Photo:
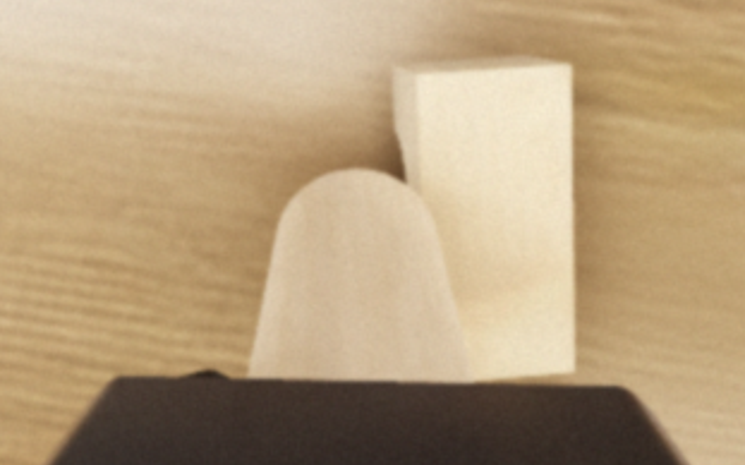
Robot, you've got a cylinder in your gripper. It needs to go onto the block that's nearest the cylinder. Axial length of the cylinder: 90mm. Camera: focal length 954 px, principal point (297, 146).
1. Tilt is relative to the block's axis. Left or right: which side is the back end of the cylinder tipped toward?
Left

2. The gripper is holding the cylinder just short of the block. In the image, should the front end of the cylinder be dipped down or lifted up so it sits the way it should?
down

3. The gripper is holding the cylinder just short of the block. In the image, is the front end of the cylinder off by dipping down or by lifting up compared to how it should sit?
up

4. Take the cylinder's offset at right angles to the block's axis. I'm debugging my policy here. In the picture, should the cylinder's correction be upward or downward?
Upward

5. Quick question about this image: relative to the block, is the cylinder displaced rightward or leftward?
It's displaced leftward.
